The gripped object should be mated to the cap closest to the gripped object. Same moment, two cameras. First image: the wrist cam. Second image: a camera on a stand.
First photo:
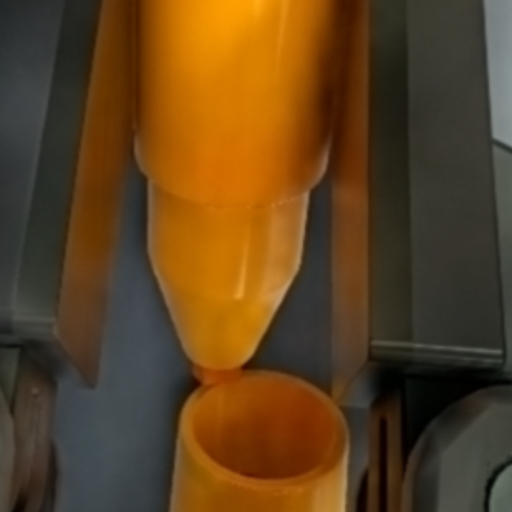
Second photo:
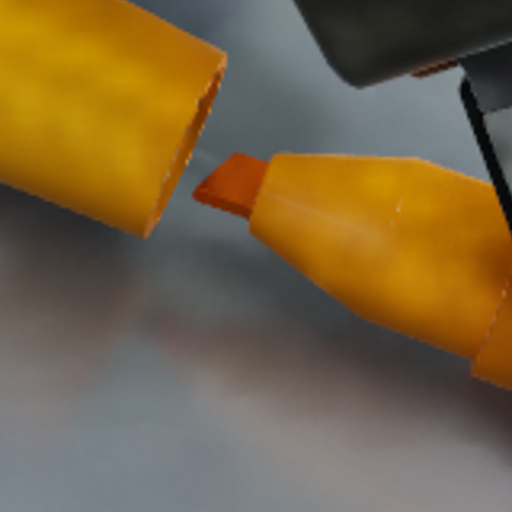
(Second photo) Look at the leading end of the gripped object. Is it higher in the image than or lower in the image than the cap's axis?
Lower
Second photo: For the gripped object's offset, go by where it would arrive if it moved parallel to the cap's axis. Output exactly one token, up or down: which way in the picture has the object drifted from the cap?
down
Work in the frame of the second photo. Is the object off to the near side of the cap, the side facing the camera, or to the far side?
far
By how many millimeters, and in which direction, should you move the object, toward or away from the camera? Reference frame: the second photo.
5.2 mm toward the camera
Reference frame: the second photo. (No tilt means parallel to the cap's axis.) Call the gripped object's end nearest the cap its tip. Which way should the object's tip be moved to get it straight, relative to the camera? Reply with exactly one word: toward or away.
toward
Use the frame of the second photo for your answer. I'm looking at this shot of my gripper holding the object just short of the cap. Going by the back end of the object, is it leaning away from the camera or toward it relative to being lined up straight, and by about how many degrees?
Toward the camera, 2°
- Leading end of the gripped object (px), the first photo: (220, 383)
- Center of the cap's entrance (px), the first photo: (263, 424)
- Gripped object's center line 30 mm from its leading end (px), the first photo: (238, 112)
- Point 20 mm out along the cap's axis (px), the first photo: (278, 237)
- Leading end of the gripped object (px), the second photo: (200, 176)
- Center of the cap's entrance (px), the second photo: (186, 147)
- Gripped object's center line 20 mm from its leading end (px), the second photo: (432, 260)
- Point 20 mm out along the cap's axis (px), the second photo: (417, 253)
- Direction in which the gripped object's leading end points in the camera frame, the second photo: [-0.94, -0.33, -0.08]
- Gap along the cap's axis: 1.6 mm
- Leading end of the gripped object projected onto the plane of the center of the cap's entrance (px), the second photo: (182, 168)
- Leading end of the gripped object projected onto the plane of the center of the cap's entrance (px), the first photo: (219, 396)
